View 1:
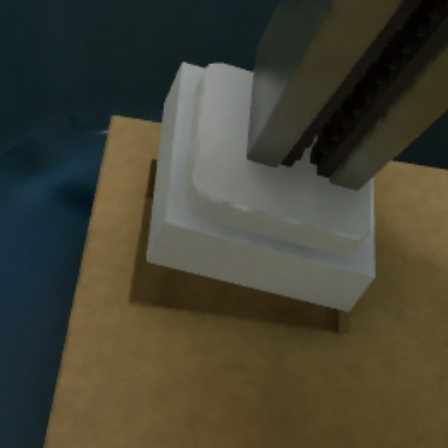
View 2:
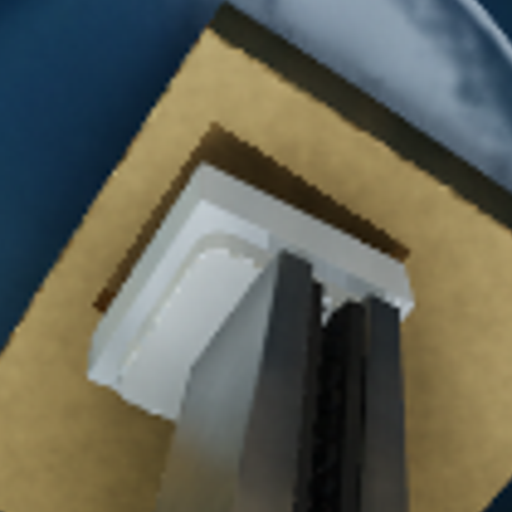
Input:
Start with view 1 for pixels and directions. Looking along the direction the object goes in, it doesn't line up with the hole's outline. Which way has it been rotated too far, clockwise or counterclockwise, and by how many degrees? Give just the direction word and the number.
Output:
counterclockwise 2
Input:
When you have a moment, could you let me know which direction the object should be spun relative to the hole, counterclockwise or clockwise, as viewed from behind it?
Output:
Clockwise
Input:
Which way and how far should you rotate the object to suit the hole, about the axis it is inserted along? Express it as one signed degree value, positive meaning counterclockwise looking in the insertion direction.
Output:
-2°
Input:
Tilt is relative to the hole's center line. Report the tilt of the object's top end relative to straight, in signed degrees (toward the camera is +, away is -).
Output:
+7°
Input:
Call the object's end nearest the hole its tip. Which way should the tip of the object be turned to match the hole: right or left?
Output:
Right
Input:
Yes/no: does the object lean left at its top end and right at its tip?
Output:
no
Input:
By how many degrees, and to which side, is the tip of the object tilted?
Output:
12° to the left
